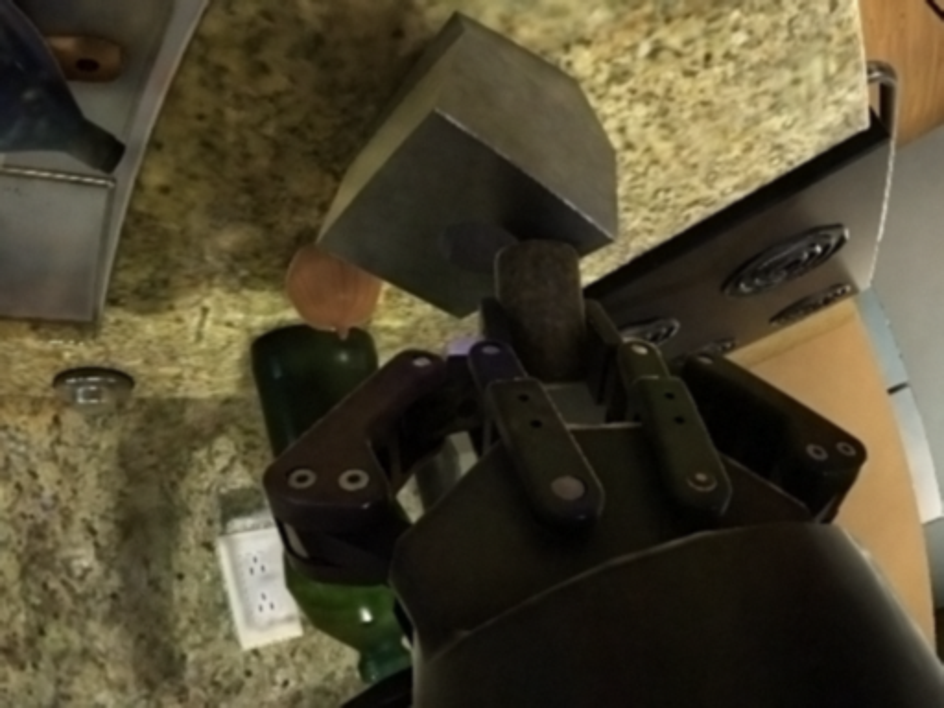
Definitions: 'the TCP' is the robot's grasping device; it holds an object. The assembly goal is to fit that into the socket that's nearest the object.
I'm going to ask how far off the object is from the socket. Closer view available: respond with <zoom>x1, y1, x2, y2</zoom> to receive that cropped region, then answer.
<zoom>350, 130, 680, 460</zoom>
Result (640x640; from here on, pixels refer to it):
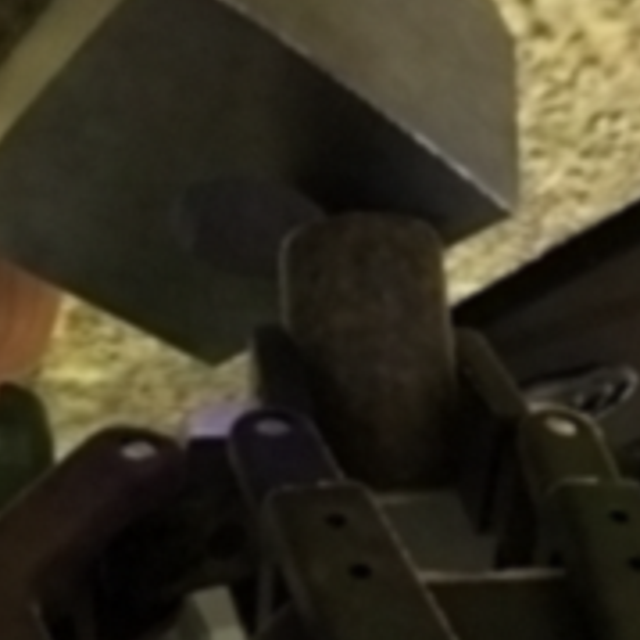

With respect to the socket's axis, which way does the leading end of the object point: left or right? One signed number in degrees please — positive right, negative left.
-12

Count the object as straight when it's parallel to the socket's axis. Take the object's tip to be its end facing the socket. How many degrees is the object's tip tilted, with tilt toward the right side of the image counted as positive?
-12°

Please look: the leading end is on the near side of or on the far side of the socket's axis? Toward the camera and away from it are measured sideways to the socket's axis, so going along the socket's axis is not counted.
near side

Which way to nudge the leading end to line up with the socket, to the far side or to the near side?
far side

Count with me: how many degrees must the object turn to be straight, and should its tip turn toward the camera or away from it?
16 degrees, away from the camera.

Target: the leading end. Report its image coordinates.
(359, 234)

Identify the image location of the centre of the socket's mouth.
(251, 231)

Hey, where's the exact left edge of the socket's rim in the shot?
(168, 218)

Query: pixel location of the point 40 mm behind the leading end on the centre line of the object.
(374, 453)

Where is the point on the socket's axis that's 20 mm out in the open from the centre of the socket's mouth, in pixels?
(234, 317)

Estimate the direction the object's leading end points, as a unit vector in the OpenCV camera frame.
[-0.04, -0.99, 0.15]

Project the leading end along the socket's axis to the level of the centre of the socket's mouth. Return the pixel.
(361, 216)
